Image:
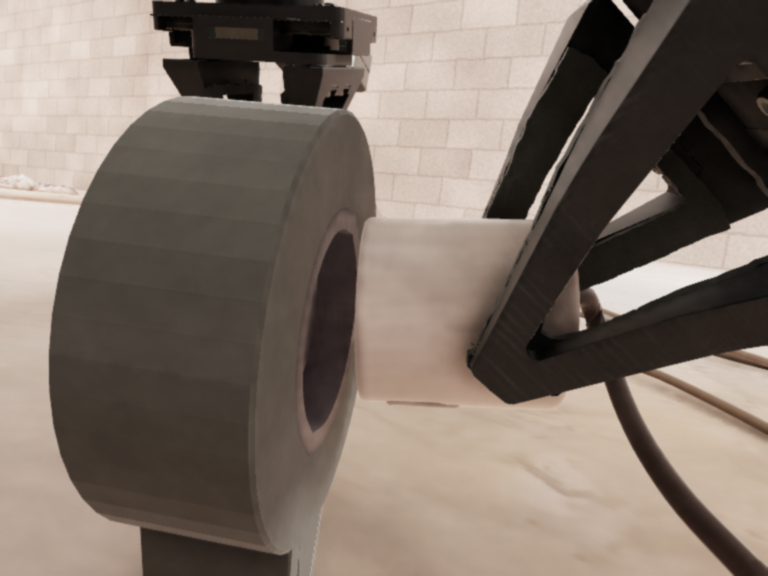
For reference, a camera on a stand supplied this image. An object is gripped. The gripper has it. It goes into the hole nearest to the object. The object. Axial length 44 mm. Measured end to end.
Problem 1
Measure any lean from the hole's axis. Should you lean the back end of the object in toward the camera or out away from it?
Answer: toward
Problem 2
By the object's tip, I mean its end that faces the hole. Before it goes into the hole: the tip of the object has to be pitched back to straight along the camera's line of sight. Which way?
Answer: Away from the lens
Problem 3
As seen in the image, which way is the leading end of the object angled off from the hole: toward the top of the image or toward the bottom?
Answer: bottom
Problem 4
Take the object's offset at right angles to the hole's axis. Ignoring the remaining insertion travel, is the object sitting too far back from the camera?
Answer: Yes.
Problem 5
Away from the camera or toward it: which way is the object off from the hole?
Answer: away
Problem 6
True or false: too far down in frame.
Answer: False
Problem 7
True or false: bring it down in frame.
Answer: True
